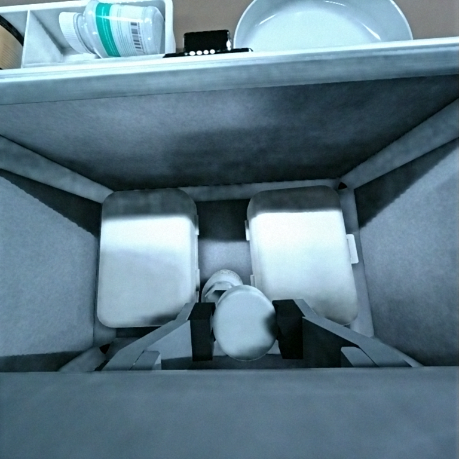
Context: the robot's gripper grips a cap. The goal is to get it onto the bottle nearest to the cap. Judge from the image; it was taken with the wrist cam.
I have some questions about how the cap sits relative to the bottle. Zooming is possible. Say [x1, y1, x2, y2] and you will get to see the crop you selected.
[190, 260, 310, 380]
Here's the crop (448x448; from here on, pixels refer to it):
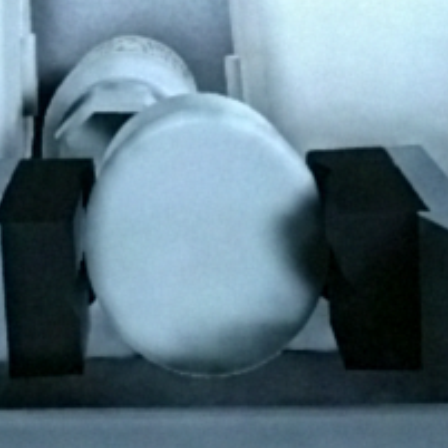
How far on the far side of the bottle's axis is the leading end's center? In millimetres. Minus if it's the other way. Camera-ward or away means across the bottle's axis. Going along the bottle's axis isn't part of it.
-2.5
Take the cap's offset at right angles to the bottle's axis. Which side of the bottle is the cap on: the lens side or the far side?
the lens side
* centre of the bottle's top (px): [116, 171]
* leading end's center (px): [199, 201]
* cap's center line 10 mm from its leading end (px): [204, 227]
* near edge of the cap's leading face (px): [202, 92]
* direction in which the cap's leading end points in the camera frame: [0.02, 0.19, 0.98]
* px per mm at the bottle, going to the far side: 6.2
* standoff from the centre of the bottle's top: 17.6 mm
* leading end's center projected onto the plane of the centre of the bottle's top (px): [193, 160]
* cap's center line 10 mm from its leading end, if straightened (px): [203, 233]
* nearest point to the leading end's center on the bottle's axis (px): [107, 214]
